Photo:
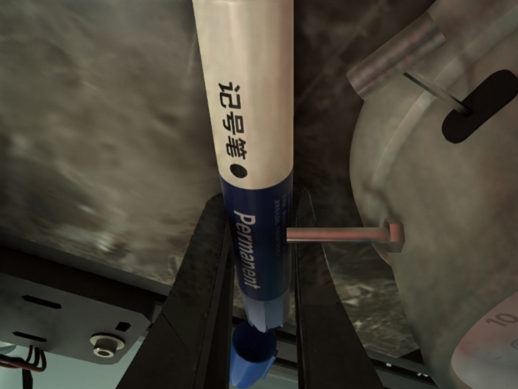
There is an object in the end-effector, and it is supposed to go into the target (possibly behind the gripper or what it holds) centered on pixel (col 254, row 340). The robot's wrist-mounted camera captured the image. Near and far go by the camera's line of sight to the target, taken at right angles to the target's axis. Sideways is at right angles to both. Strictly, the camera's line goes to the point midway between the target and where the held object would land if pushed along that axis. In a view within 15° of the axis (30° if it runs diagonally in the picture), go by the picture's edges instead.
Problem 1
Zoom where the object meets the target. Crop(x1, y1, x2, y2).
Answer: crop(190, 199, 380, 389)
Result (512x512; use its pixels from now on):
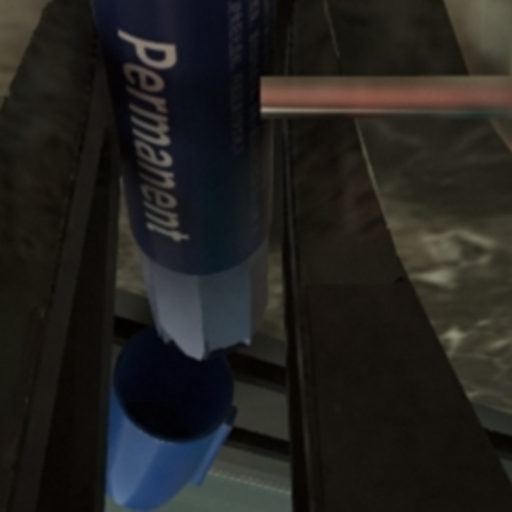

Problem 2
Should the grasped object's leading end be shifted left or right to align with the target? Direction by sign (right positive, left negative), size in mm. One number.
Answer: -0.2

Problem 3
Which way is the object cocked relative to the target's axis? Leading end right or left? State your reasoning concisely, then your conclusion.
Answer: Leading end at (207, 303)
50 mm back along its center line: (193, 111)
If it were straight, that would be at (293, 98)
The difference has a component of 86.3 px left
At about 8.27 px/mm, that's 86.3 / 8.27 = 10.4 mm
Its back end leans asin(10.4 / 50) = 12° that way, so its leading end points right
=> right

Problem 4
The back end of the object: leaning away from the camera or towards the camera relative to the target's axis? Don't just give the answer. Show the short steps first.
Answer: Leading end at (207, 303)
50 mm back along its center line: (193, 111)
If it were straight, that would be at (293, 98)
The difference has a component of 41.9 px towards the camera
At about 6.08 px/mm, that's 41.9 / 6.08 = 6.9 mm
Its back end leans asin(6.9 / 50) = 8° that way, so its leading end points away from the camera
=> towards

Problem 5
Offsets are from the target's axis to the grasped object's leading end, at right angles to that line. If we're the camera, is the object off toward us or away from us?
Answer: away from us

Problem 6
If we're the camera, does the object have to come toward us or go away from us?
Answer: toward us
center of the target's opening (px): (174, 379)
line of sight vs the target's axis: 27°
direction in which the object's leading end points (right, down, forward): [0.05, 0.70, 0.72]
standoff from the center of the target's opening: 20.1 mm
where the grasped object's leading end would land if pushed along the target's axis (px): (183, 363)
